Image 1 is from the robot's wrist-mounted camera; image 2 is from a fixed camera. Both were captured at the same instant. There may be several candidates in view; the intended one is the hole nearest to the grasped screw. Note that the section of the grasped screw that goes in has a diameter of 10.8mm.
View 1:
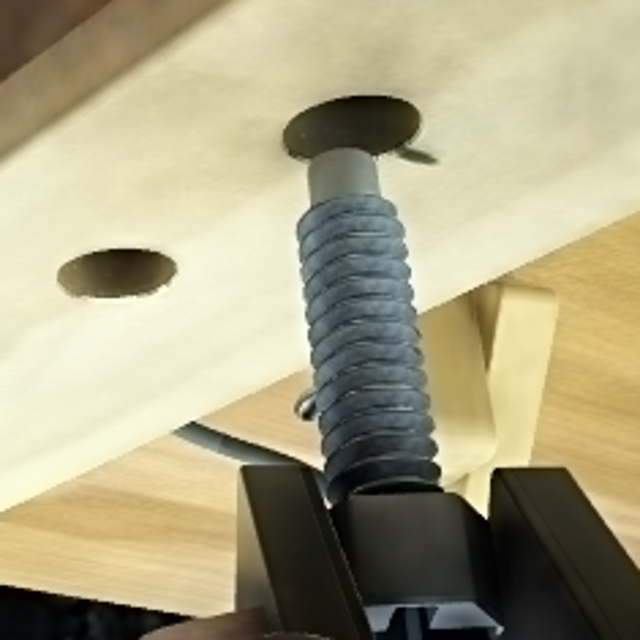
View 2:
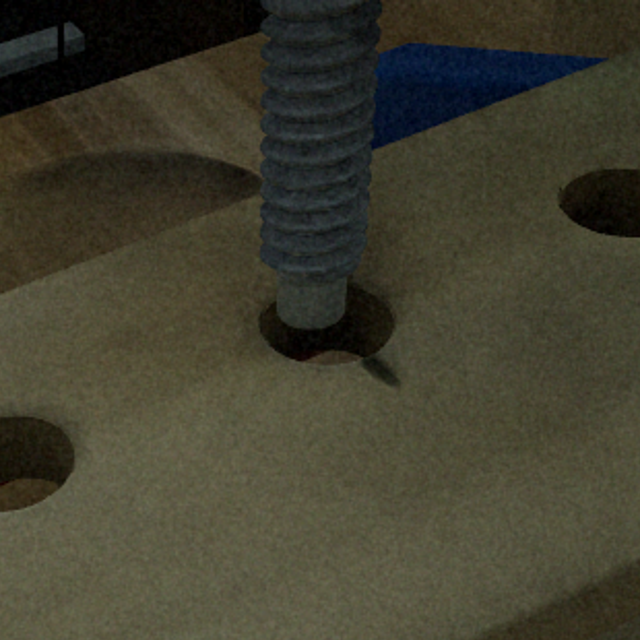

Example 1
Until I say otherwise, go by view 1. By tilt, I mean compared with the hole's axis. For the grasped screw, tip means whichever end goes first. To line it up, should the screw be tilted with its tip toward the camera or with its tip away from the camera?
Tilt it 5.8° with its tip toward the camera.

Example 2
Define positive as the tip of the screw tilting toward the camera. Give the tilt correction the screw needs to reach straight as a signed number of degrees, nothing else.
5.8

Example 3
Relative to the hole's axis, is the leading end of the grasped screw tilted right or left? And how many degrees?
Right, 0.5 degrees

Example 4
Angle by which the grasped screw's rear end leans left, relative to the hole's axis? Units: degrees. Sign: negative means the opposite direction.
0.5

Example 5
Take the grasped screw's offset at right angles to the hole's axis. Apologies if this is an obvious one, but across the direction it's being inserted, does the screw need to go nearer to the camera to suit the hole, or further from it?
nearer

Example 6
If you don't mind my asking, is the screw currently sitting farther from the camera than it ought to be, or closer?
farther

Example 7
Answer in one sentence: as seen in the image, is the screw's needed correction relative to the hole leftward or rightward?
Its needed correction is rightward.

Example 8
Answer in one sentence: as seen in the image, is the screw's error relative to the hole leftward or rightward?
Its error is leftward.
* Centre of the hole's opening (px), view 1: (352, 131)
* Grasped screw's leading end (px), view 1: (341, 165)
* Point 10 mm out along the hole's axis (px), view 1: (364, 217)
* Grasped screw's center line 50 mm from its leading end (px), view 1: (402, 623)
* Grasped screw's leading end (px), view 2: (310, 313)
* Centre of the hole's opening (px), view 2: (327, 321)
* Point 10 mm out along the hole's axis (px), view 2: (330, 247)
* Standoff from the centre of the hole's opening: 3 mm
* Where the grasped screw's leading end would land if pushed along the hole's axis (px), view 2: (309, 332)
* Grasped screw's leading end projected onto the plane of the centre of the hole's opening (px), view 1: (337, 143)
